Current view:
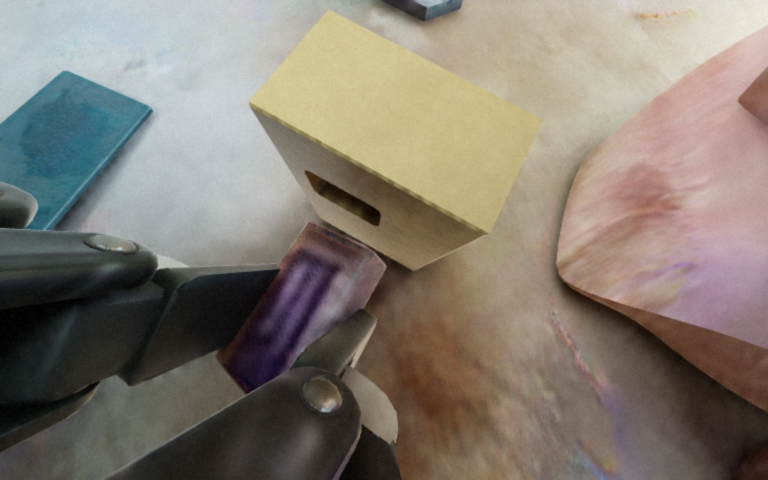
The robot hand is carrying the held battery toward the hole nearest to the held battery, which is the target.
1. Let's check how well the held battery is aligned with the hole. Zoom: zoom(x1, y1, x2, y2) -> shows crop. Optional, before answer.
zoom(190, 90, 530, 430)
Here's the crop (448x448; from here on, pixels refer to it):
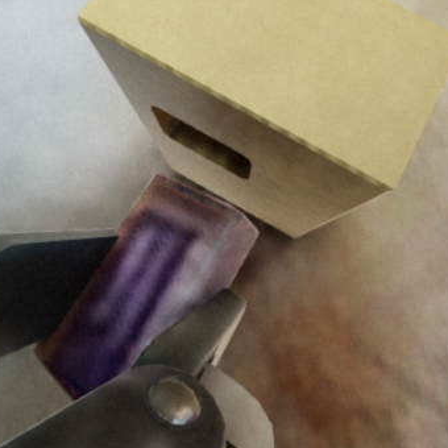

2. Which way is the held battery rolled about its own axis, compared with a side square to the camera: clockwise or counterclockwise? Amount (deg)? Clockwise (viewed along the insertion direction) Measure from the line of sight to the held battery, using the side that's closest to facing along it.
counterclockwise, 35°

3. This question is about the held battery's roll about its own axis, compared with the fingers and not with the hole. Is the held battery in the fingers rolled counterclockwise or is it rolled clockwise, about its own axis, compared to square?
counterclockwise

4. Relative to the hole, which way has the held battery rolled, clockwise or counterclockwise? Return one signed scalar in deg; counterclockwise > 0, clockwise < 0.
25

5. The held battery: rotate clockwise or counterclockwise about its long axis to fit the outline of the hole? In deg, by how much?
clockwise, 25°

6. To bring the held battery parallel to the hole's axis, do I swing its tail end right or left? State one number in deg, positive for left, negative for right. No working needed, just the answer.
0

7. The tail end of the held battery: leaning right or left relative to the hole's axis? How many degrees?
0°

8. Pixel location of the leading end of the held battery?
x=208, y=202

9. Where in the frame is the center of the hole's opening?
x=203, y=145

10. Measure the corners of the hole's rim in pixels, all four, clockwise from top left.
x=147, y=101, x=252, y=160, x=248, y=182, x=164, y=134

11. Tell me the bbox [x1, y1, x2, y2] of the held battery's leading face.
[152, 168, 263, 234]

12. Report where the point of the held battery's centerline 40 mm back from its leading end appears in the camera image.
x=109, y=361

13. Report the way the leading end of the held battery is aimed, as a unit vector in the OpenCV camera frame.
[0.49, -0.84, 0.24]

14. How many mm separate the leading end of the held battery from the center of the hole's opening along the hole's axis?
12 mm

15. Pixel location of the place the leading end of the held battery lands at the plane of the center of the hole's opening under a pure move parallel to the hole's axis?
x=233, y=162
